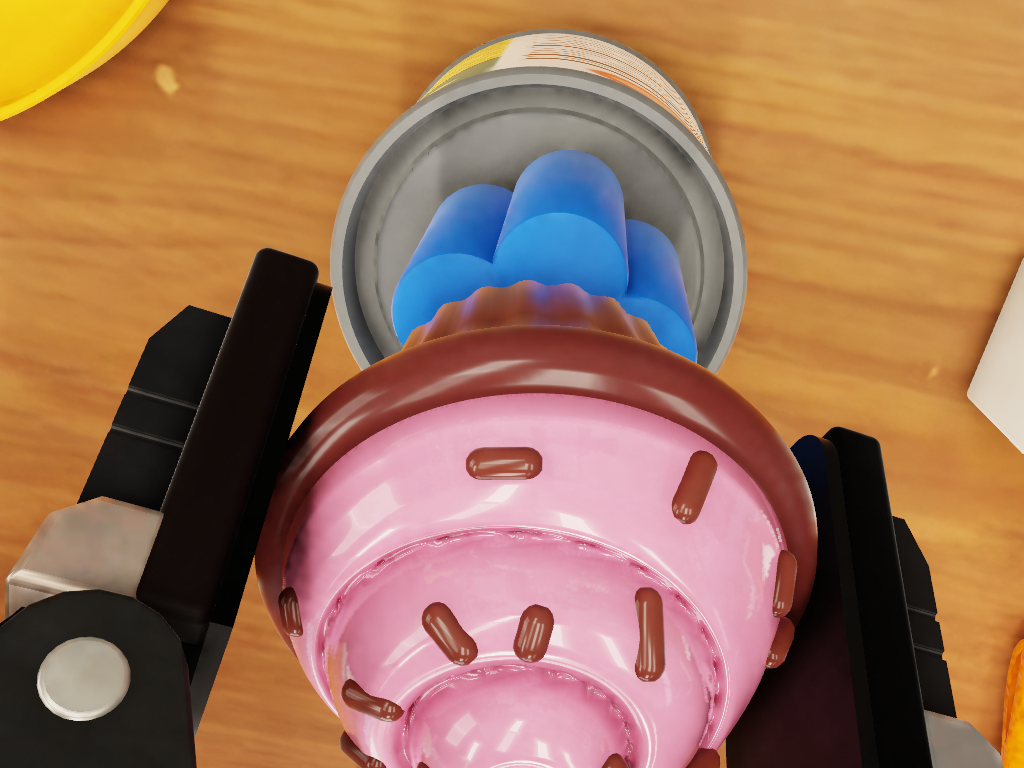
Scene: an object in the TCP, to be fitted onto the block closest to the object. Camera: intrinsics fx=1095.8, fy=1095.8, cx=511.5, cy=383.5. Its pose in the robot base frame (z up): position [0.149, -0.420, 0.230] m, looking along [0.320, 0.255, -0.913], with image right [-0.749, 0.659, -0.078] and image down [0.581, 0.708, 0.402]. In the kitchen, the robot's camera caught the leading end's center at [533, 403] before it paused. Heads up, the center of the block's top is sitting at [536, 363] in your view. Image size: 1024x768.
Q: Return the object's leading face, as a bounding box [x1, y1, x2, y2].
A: [386, 275, 680, 513]

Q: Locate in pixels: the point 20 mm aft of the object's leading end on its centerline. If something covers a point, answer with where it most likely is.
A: [534, 525]

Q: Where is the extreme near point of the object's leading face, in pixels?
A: [555, 275]

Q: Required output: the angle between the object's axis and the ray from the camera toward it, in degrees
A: 36

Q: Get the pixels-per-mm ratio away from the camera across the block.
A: 7.5

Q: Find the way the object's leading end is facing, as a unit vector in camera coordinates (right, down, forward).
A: [0.01, -0.58, 0.82]

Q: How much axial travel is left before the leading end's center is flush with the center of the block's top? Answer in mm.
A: 11.8 mm

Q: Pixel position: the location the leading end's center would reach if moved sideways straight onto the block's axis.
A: [530, 404]

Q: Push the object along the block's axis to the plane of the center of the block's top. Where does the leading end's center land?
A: [539, 363]

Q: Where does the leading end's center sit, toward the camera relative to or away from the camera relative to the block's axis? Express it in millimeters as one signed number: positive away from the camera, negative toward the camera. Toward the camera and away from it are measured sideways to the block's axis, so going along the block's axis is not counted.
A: -0.1

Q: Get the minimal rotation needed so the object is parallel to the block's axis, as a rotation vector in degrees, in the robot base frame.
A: [11, -5, 0]

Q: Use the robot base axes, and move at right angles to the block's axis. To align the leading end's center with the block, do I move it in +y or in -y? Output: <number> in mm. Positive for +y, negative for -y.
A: -0.2

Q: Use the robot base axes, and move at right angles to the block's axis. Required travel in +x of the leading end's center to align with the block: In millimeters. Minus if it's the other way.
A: +0.3

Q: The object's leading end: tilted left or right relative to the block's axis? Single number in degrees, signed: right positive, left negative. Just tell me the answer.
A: -5

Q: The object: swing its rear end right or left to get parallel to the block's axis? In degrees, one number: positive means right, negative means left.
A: -5

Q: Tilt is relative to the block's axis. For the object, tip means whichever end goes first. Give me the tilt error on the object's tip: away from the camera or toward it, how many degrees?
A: Toward the camera, 11°

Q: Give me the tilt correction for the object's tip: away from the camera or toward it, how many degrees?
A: Away from the camera, 11°

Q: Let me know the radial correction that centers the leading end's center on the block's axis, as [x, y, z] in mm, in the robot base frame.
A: [0.3, -0.2, 0.0]
